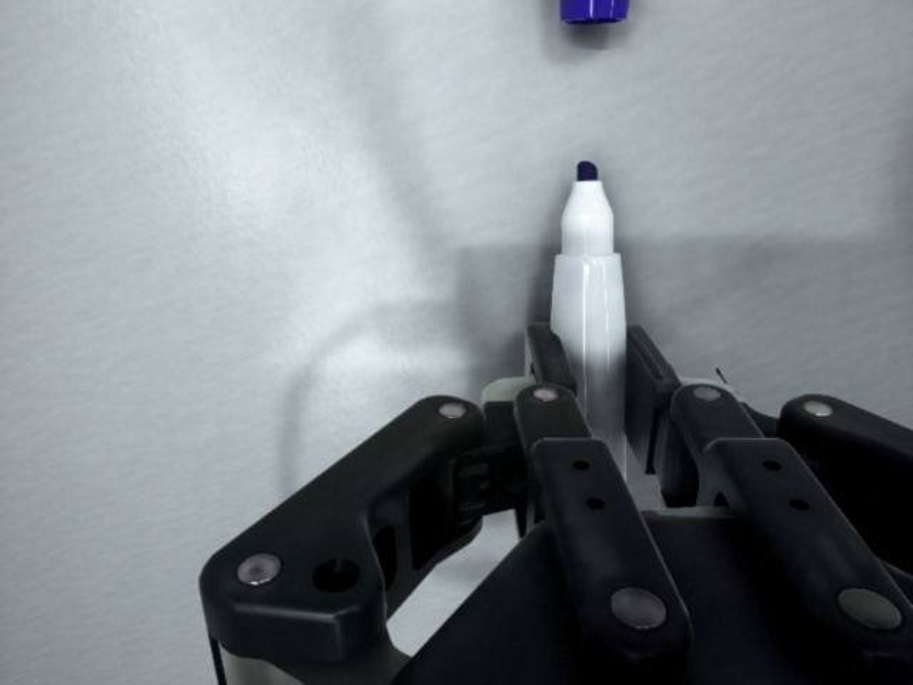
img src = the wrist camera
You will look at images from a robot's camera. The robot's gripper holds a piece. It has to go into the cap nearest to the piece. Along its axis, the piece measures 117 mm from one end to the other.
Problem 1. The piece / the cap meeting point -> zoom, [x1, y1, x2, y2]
[450, 0, 830, 380]
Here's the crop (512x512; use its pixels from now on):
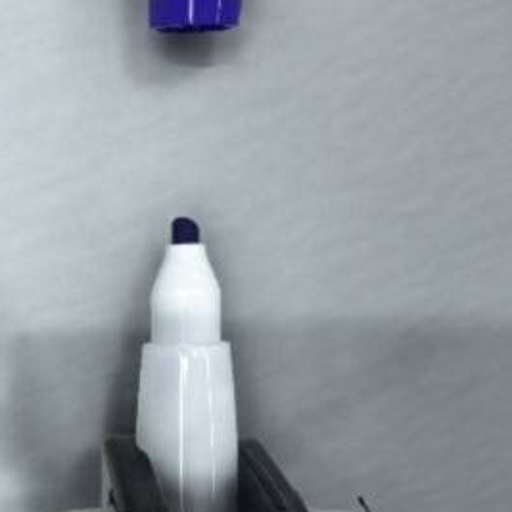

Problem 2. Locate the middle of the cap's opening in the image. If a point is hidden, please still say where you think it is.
(193, 29)

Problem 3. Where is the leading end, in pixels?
(182, 217)

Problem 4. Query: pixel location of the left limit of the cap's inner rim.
(154, 30)

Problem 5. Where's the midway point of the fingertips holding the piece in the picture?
(177, 484)

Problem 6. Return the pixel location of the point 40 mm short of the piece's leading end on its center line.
(183, 445)

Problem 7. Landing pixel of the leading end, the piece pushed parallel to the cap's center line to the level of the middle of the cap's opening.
(192, 28)

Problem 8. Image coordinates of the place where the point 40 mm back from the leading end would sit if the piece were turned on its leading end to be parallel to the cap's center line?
(171, 436)

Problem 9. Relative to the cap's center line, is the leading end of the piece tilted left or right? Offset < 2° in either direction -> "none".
Left

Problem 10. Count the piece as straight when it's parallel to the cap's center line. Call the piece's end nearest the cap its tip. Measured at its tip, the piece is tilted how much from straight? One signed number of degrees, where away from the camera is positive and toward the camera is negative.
+10°

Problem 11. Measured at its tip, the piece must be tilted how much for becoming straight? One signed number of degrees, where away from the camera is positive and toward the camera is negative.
-10°

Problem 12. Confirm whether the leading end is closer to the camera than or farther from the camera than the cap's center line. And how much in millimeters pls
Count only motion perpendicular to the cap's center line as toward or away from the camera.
Can't tell exactly from this view: probably between 5.0 mm closer and 10.0 mm farther. A closer look or another angle would help.

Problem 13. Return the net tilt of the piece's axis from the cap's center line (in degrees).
11°
